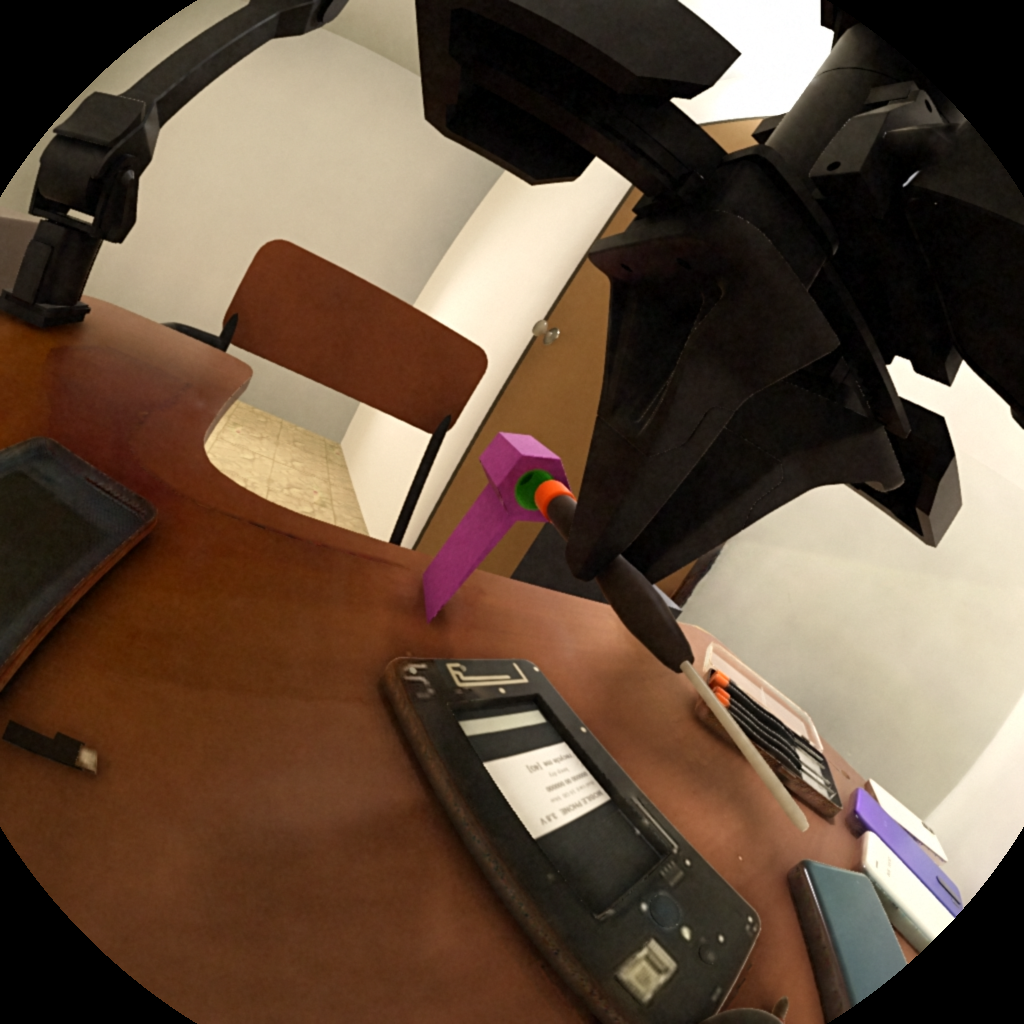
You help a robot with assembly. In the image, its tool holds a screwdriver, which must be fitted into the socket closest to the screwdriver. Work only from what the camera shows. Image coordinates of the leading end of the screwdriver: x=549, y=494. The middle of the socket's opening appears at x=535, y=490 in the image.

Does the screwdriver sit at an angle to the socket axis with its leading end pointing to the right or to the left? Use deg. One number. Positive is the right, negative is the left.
1
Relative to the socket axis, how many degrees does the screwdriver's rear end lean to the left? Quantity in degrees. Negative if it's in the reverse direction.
1
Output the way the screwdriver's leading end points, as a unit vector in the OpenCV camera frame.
[-0.22, -0.40, 0.89]
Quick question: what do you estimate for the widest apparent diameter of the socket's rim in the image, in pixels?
40 px
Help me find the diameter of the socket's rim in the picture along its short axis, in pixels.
35 px
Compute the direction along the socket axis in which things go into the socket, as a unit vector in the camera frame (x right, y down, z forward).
[-0.24, -0.38, 0.90]
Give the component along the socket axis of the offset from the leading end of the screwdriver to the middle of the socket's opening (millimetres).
6.8 mm
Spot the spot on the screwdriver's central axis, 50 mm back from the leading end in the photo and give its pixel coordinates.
x=610, y=569
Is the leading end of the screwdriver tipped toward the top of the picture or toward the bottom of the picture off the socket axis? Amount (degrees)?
up, 1 deg
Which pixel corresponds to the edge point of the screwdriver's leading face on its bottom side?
x=548, y=510
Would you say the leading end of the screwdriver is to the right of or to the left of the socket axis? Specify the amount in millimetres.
right, 2.9 mm
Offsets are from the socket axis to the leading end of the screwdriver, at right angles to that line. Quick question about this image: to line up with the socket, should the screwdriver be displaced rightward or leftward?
It should be displaced leftward.
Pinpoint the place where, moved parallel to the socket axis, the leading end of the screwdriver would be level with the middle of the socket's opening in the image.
x=543, y=488
